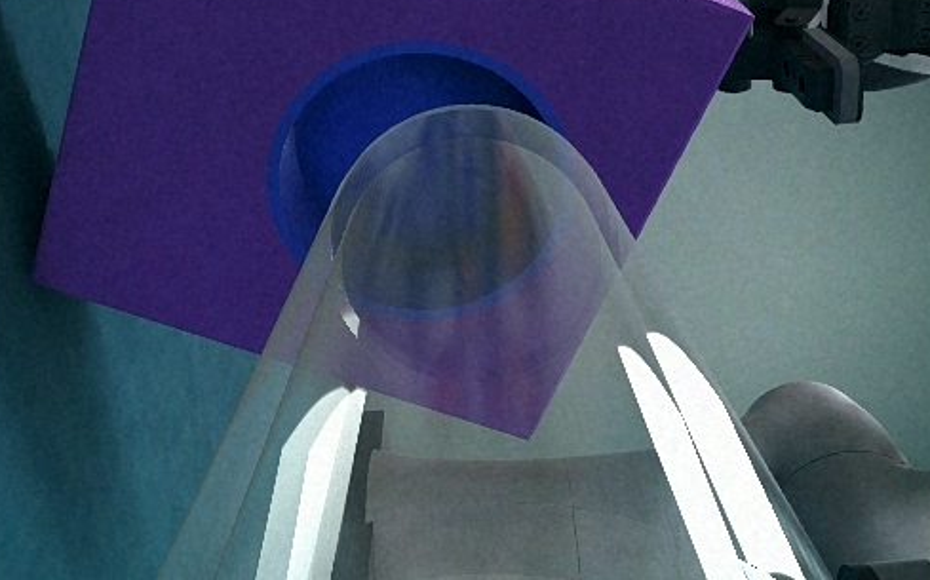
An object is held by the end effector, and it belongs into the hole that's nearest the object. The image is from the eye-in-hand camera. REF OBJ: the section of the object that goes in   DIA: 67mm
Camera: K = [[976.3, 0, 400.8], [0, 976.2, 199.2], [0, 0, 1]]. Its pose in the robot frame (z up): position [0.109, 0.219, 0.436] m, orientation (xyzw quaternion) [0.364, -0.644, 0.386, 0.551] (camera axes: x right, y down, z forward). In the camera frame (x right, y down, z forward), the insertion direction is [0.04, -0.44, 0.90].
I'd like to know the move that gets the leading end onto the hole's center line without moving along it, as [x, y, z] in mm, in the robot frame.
[10.8, 0.0, -10.9]
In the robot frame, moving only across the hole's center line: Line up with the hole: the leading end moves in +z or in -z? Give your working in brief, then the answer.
Move right ≈ -12.1 mm, along [-0.12, 0.00, 0.99]
Move away from the camera ≈ -9.5 mm, along [-0.99, 0.00, -0.12]
z: -12.1 × 0.99 + -9.5 × -0.12 = -10.8 mm
So: -z
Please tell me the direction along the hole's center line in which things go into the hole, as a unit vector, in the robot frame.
[0.00, -1.00, 0.00]
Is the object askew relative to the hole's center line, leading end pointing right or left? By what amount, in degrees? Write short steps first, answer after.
Leading end at (469, 241)
50 mm back along its center line: (473, 322)
If it were straight, that would be at (474, 365)
The difference has a component of 2.3 px left
At about 5.29 px/mm, that's 2.3 / 5.29 = 0.4 mm
Its back end leans asin(0.4 / 50) = 0° that way
So: 0°
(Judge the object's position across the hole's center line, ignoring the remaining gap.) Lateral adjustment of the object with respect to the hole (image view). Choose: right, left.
Left
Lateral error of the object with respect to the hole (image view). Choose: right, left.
Right
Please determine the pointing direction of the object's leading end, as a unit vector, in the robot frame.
[-0.19, -0.98, -0.01]
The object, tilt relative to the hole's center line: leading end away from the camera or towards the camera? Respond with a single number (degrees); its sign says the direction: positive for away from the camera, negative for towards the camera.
11
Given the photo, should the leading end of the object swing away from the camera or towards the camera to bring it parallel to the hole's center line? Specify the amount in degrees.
11° towards
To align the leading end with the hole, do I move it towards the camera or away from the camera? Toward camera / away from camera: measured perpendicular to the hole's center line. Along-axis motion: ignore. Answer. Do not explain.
Towards
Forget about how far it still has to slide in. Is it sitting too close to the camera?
No
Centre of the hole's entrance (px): (419, 189)
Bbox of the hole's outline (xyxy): [279, 54, 562, 309]
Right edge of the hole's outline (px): (562, 191)
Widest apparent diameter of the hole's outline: 283 px
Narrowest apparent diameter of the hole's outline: 255 px
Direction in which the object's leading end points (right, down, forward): [0.05, -0.26, 0.96]
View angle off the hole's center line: 25°
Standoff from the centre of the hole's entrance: 8.6 mm
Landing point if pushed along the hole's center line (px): (468, 224)
